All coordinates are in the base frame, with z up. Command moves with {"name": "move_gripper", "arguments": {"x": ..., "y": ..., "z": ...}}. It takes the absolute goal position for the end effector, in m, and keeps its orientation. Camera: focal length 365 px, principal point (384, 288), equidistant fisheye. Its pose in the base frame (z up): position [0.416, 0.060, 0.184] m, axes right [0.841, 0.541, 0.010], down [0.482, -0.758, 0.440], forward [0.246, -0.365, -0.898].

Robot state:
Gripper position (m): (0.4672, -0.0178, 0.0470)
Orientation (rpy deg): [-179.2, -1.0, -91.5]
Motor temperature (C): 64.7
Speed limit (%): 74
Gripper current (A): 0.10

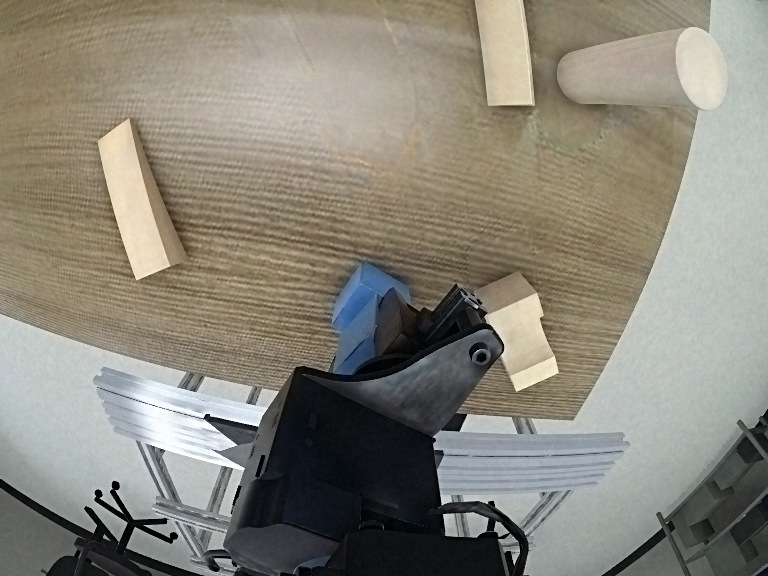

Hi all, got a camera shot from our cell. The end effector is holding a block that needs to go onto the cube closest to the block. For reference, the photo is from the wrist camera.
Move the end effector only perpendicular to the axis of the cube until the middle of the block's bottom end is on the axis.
{"name": "move_gripper", "arguments": {"x": 0.4626, "y": -0.0204, "z": 0.0470}}

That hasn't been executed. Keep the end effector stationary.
{"name": "move_gripper", "arguments": {"x": 0.4672, "y": -0.0178, "z": 0.0470}}
